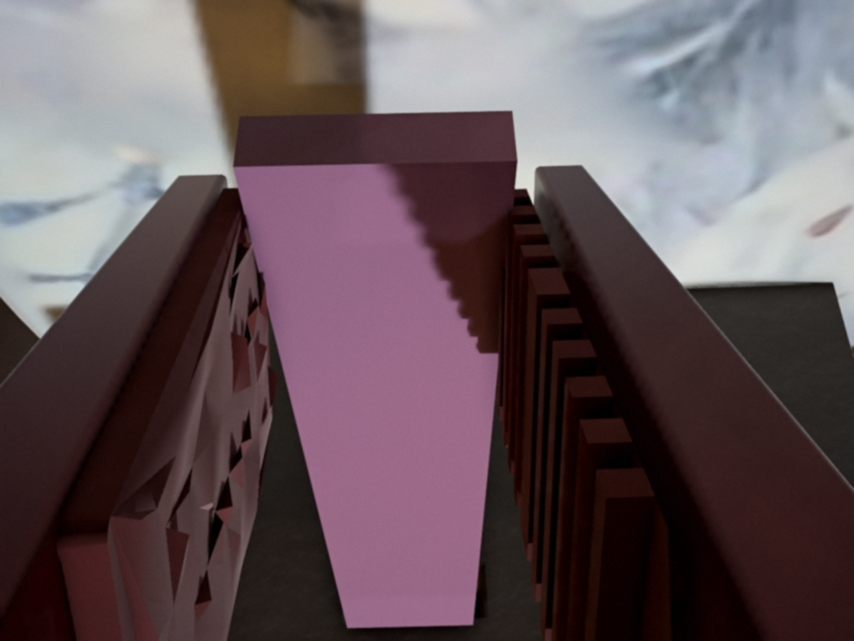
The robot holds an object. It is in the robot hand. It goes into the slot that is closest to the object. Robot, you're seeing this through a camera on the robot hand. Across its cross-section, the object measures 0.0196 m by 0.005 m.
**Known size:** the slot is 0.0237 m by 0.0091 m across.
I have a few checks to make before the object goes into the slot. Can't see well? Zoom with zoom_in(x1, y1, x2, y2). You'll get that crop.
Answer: zoom_in(250, 330, 560, 640)
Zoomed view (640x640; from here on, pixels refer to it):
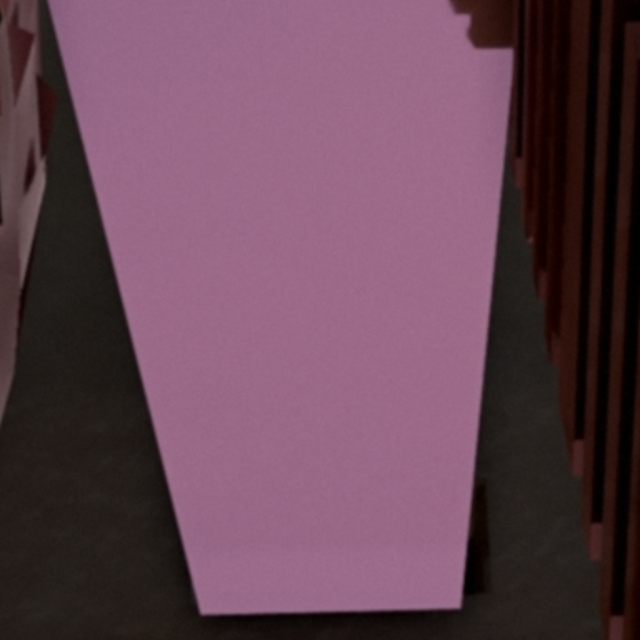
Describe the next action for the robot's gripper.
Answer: Tilt the object's tail end 7.3° toward the bottom of the picture, pivoting on its leading end. Move the object 4.0 mm toward the top of the picture. Then slide it straight in.
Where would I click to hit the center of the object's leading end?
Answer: [330, 578]
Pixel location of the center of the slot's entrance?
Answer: [340, 540]
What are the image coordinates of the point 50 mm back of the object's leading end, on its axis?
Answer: [309, 286]
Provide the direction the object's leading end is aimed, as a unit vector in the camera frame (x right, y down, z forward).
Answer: [0.01, 0.57, 0.82]
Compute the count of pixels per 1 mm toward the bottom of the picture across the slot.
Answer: 12.8
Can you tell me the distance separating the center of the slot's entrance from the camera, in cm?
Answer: 16.4 cm
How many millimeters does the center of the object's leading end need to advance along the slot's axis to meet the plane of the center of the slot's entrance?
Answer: Can't tell exactly from nearly end-on: roughly 0 to 12 mm. A side view would help.
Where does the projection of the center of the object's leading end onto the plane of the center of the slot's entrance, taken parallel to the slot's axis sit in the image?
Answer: [331, 591]
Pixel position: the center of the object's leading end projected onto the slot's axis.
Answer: [339, 525]
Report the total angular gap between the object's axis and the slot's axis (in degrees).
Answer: 7.3°
